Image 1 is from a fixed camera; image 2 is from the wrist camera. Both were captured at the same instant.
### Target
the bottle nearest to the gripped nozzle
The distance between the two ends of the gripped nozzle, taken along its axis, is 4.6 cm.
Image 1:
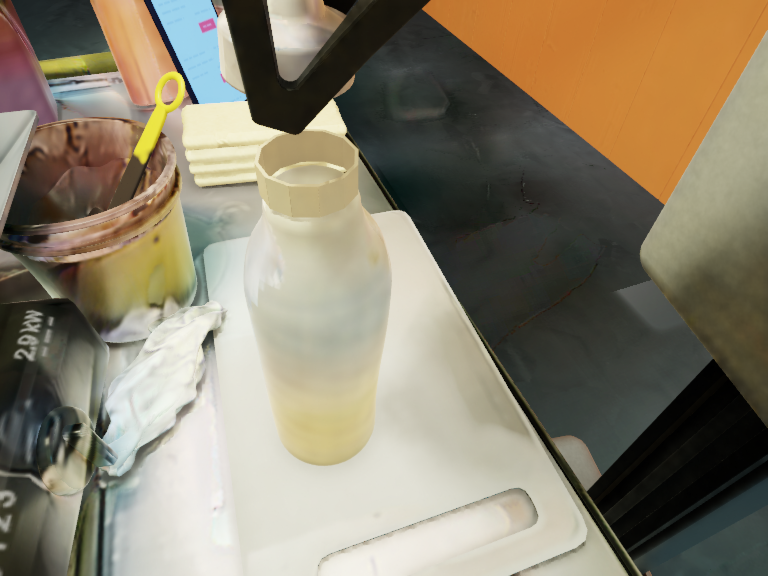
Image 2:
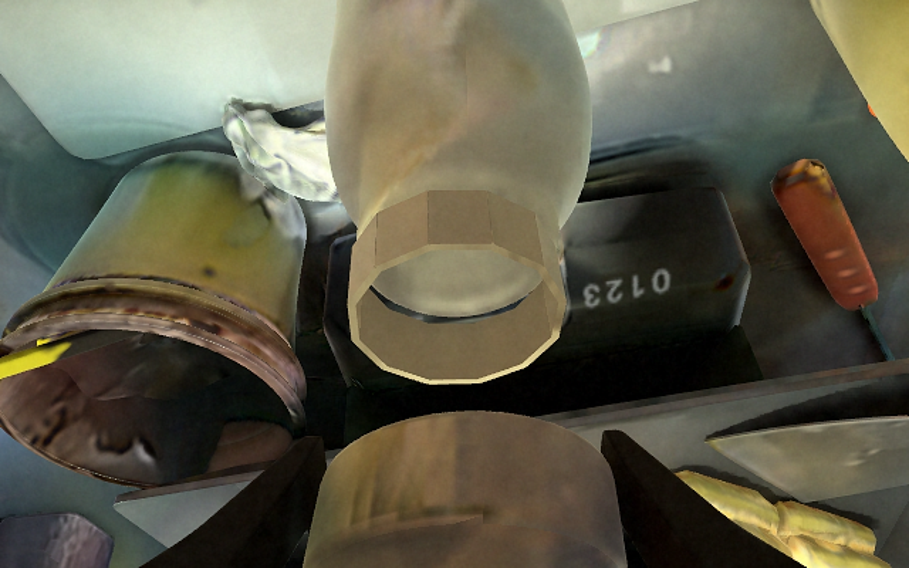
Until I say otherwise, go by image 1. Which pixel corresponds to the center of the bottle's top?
(307, 155)
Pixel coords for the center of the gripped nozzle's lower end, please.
(288, 75)
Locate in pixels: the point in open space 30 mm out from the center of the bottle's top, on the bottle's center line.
(300, 76)
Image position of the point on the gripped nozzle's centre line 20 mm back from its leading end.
(287, 8)
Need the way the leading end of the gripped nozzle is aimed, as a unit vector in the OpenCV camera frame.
[-0.13, 0.69, 0.71]
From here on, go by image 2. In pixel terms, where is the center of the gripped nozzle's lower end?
(466, 489)
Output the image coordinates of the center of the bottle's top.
(456, 321)
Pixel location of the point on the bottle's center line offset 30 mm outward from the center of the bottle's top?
(465, 475)
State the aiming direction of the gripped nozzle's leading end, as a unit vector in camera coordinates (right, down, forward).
[-0.02, -0.66, 0.75]
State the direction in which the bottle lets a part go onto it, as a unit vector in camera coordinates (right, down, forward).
[-0.04, -0.73, 0.69]
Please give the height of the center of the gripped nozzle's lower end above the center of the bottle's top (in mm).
30.3 mm
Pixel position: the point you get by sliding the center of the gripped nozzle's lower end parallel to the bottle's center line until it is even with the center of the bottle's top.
(457, 335)
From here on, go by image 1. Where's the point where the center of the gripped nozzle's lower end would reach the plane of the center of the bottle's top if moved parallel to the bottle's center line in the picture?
(296, 156)
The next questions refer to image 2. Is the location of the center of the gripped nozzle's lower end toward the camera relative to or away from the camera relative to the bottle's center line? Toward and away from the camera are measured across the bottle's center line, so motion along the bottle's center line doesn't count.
Away
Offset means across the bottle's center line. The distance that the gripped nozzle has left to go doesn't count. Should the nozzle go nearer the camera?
Yes
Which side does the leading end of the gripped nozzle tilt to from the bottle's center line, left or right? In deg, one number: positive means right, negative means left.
1
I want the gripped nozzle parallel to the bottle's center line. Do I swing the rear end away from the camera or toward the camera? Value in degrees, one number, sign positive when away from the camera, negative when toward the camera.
5
